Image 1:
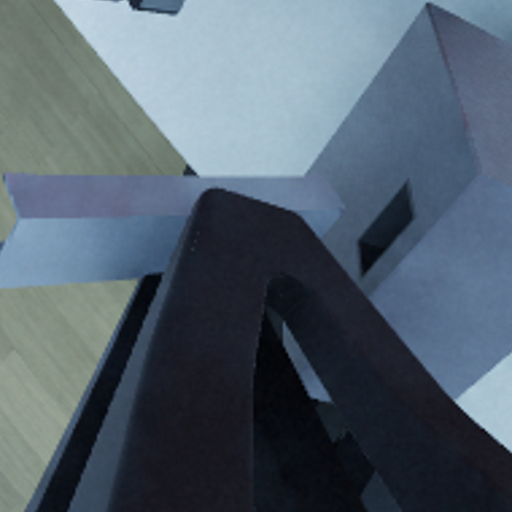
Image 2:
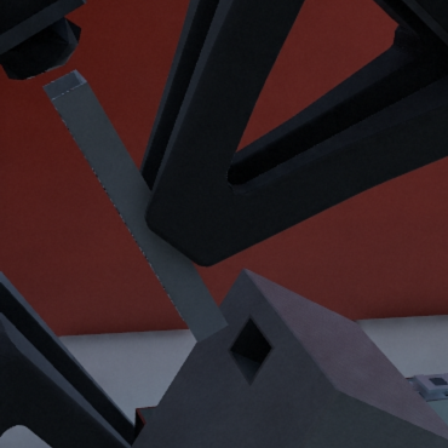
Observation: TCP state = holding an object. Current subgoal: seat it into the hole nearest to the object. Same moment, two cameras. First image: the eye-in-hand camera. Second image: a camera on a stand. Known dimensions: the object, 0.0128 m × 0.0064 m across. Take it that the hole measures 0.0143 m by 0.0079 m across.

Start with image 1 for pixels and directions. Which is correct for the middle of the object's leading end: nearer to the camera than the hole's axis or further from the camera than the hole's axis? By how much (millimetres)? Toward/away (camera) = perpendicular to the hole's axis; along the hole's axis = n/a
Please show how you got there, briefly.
Image 1: leading end at [312, 220], hole at [384, 230]
Image 2: leading end at [205, 322], hole at [250, 349]
Let g be the gap along the axis, d the offset away from image 1's camera, and s the offset downward in image 1
s ≈ 2.4 mm
In image 1 it looks 10.7 mm out along the axis: 0.9 g + 0.45 d = 10.7
In image 2 it looks -1.1 mm across the axis (down is positive): 0.91 d - 0.41 s = -1.1
Solving: g = 12.0 mm, d = -0.1 mm
=> nearer, 0.1 mm

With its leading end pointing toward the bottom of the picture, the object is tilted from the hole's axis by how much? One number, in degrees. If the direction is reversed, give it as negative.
-16

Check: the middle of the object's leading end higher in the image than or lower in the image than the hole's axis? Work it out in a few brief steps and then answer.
Leading end at [312, 220], hole at [384, 230]
Gap along the axis ≈ 12.1 mm
Pushed straight in, it lands at [379, 244]
Its miss has a component of 15.5 px toward the bottom of the picture
Scale that way ≈ 6.36 px/mm
Offset = 15.5 / 6.36 = 2.4 mm
=> lower

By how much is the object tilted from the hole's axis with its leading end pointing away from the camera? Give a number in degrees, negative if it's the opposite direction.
28

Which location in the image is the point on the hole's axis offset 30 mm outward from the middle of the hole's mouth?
[209, 164]

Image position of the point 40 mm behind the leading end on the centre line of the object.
[79, 230]

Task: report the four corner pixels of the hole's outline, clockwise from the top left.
[406, 182], [412, 218], [362, 275], [358, 240]

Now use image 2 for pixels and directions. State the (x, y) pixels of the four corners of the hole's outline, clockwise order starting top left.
[250, 317], [272, 347], [250, 382], [229, 350]

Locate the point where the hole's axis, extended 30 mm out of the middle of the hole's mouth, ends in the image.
[114, 288]

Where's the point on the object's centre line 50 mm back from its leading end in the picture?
[67, 89]

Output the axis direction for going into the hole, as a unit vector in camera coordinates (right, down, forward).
[0.72, 0.40, 0.57]

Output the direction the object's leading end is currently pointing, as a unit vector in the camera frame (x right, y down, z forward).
[0.36, 0.80, 0.47]

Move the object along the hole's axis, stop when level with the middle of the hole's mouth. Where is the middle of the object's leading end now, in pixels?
[257, 345]
